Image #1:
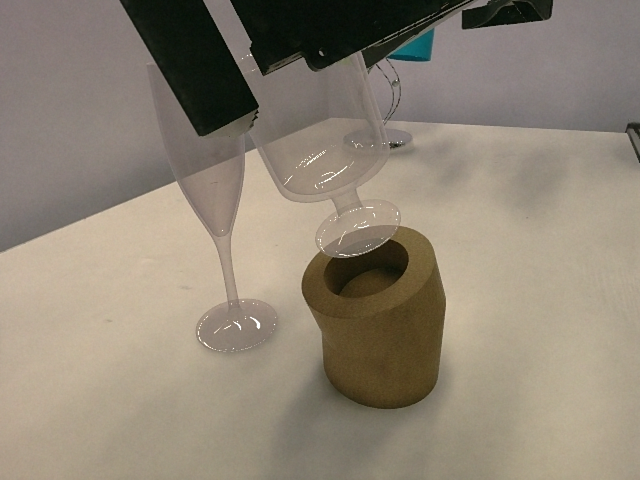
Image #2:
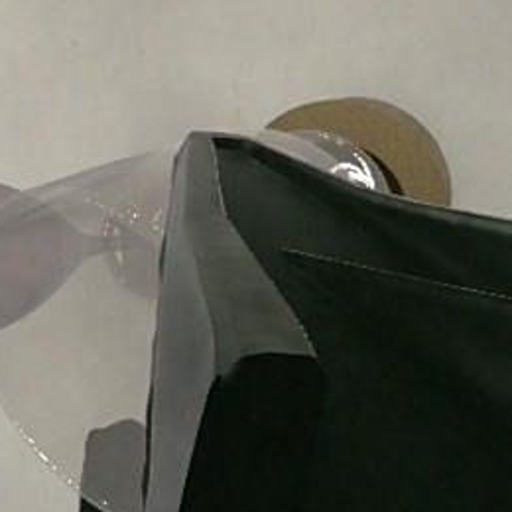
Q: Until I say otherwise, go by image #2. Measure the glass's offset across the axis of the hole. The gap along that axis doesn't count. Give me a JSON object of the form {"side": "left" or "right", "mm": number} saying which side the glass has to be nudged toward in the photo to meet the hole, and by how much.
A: {"side": "right", "mm": 1.5}

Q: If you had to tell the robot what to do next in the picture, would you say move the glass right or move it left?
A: I'd say move it right.

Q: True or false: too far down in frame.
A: False

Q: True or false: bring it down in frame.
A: True

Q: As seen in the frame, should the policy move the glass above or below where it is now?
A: Below
